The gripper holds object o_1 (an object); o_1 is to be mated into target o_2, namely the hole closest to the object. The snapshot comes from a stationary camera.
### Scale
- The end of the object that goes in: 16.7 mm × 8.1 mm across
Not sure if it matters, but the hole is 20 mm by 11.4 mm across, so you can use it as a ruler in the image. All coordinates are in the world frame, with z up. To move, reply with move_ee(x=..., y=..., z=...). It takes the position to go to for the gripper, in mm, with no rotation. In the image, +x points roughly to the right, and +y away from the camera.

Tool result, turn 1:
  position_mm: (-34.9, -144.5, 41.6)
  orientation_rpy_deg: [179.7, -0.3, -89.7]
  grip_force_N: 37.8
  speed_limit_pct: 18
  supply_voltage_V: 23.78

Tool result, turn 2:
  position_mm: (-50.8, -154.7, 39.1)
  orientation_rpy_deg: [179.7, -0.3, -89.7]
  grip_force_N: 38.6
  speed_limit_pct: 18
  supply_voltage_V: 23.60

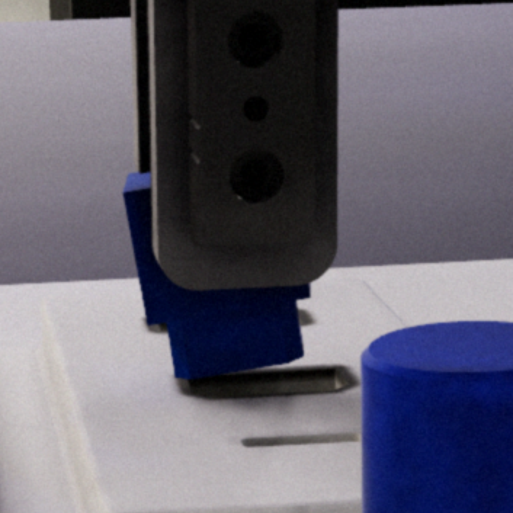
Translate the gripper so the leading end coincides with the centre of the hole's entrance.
move_ee(x=-46.9, y=-152.3, z=35.8)
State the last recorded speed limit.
18%
